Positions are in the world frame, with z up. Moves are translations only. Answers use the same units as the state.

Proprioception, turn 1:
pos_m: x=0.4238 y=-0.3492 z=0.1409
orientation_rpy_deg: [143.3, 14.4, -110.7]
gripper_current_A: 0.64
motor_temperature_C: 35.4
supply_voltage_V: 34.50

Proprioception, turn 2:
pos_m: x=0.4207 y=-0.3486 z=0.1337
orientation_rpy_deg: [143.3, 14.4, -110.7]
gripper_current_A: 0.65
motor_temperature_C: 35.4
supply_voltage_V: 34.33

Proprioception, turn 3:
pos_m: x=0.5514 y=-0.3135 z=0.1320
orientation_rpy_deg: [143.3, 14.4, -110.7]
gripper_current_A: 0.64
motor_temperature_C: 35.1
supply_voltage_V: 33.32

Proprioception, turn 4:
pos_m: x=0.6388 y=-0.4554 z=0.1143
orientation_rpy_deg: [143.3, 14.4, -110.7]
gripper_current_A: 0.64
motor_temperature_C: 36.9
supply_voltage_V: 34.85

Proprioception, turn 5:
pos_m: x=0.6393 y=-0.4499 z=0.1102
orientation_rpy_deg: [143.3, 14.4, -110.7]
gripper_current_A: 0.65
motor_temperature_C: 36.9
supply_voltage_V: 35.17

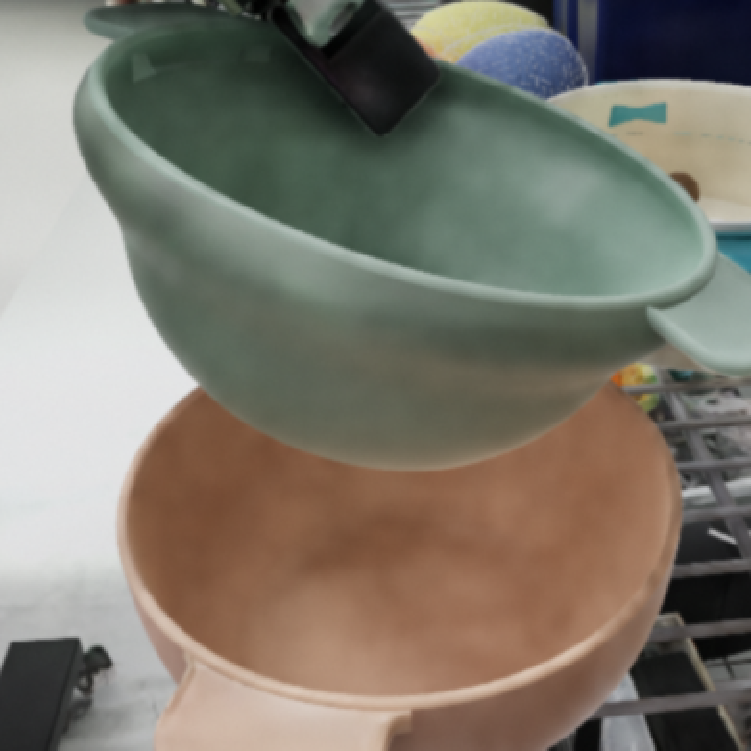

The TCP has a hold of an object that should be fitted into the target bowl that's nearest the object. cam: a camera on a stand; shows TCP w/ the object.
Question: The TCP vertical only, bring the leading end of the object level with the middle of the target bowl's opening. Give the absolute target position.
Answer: x=0.6393 y=-0.4499 z=0.0901
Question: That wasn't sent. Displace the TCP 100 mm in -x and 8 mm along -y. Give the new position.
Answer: x=0.5393 y=-0.4579 z=0.1102
